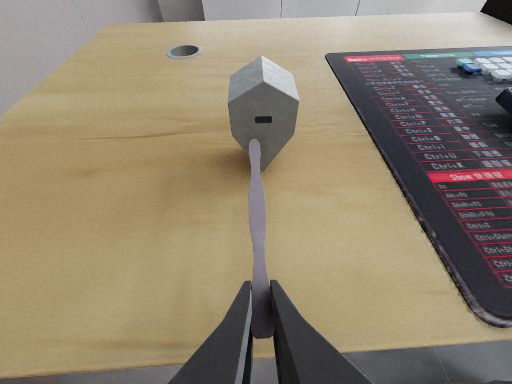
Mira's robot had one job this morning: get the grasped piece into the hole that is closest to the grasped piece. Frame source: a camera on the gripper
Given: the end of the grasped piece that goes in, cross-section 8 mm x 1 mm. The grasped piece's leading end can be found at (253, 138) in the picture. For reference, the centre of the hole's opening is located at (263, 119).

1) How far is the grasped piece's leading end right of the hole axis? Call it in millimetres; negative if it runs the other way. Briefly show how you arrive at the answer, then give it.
Leading end at (253, 138), hole at (263, 119)
Gap along the axis ≈ 16.6 mm
Pushed straight in, it lands at (253, 124)
Its miss has a component of 10.1 px left
Scale that way ≈ 1.32 px/mm
Offset = 10.1 / 1.32 = 7.7 mm
Final answer: -7.7

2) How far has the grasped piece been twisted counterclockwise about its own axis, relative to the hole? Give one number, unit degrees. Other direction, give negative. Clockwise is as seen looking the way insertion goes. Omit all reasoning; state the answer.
1

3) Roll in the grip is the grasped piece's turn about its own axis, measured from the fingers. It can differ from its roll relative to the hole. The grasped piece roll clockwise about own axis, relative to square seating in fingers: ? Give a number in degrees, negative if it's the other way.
-1

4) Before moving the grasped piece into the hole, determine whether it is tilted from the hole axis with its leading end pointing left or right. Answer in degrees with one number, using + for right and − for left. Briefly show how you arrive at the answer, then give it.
Leading end at (253, 138)
50 mm back along its center line: (256, 195)
If it were straight, that would be at (255, 194)
The difference has a component of 0.9 px right
At about 1.72 px/mm, that's 0.9 / 1.72 = 0.5 mm
Its tail end leans asin(0.5 / 50) = 1° that way, so its leading end points left
Final answer: -1

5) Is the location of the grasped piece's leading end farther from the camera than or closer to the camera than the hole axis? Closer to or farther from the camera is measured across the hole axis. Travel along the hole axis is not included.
farther

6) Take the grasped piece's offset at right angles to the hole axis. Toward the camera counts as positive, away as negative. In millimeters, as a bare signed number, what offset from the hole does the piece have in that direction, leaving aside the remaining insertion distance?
-4.0
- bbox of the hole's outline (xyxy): [254, 116, 272, 123]
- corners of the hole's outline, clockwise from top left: (254, 116), (272, 116), (271, 122), (254, 123)
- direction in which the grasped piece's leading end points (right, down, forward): [-0.04, -0.80, 0.60]
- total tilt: 1°
